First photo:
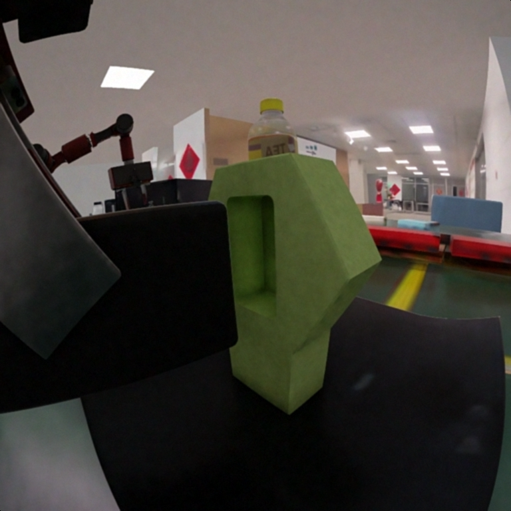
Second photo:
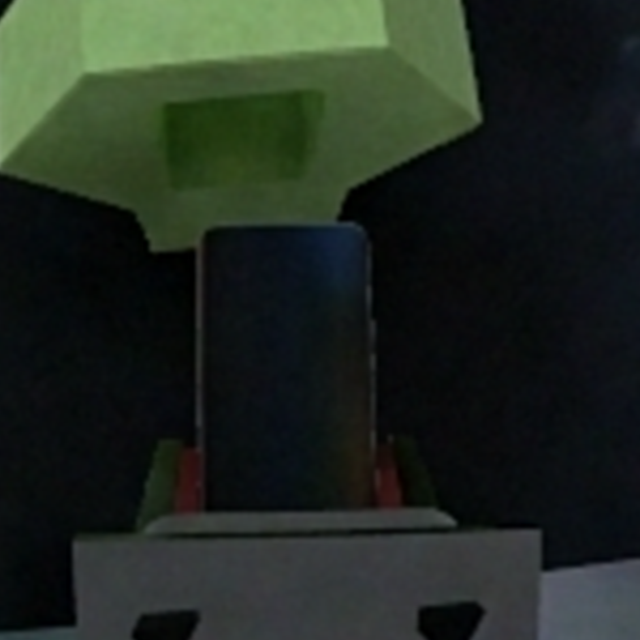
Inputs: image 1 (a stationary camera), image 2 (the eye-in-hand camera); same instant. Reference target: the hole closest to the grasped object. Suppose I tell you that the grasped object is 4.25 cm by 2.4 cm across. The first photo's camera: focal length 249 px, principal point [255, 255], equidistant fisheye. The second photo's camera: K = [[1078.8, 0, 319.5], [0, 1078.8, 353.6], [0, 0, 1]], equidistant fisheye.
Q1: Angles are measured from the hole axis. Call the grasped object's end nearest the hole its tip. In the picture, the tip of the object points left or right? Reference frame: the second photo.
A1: right

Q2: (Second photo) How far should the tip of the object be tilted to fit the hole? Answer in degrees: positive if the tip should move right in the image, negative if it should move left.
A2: -5.1°

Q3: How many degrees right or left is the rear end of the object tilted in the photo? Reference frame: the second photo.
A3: 5.1° left.

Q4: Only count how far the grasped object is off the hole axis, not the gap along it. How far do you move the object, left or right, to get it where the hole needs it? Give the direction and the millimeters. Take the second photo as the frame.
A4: 4.9 mm left
